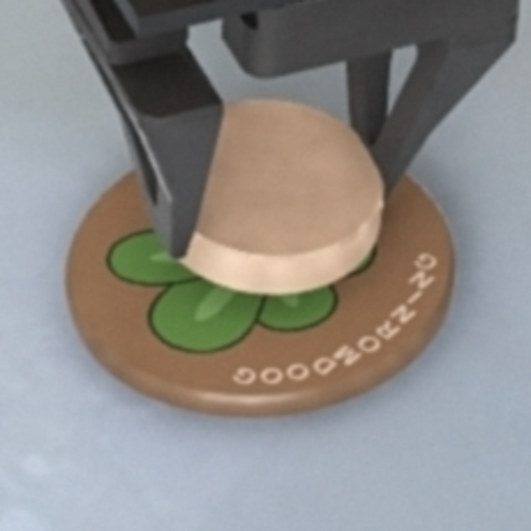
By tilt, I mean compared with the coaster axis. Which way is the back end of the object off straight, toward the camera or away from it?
Toward the camera, by 3°.
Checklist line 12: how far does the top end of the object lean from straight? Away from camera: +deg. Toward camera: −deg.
-3°
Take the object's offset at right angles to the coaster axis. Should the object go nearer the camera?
Yes
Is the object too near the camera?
No
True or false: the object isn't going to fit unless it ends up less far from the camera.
True
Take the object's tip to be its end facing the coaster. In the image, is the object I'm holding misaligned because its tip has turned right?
No
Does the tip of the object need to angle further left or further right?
Further right
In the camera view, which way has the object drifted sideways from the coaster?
To the right
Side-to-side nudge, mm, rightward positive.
-2.3 mm
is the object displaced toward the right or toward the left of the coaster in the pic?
toward the right
